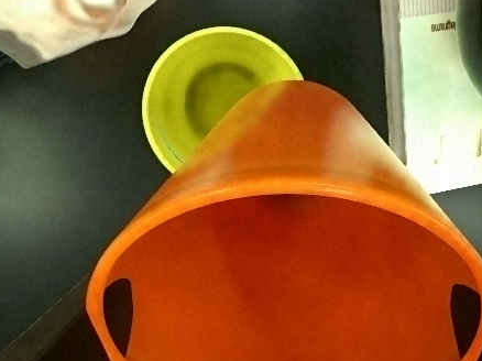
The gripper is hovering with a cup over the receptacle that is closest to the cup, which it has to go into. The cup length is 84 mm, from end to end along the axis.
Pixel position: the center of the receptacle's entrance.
(230, 115)
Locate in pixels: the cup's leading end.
(293, 147)
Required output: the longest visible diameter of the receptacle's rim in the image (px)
161
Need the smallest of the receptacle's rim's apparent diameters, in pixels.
157
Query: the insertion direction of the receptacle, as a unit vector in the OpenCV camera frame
[-0.19, -0.24, 0.95]
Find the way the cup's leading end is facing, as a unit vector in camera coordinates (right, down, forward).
[0.01, -0.53, 0.85]
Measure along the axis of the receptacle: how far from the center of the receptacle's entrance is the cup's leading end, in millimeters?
Can't tell exactly when looking along the axis: roughly 31 to 49 mm. A side view would settle it.
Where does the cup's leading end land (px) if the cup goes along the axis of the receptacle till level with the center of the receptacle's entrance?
(280, 135)
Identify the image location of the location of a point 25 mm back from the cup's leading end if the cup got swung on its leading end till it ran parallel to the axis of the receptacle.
(308, 159)
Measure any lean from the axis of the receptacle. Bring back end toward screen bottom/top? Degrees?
Toward screen top, 18.0°
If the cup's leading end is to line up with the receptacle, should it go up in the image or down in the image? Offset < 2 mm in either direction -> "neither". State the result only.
Up
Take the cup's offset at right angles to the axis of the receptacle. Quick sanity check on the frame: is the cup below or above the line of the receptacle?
Below
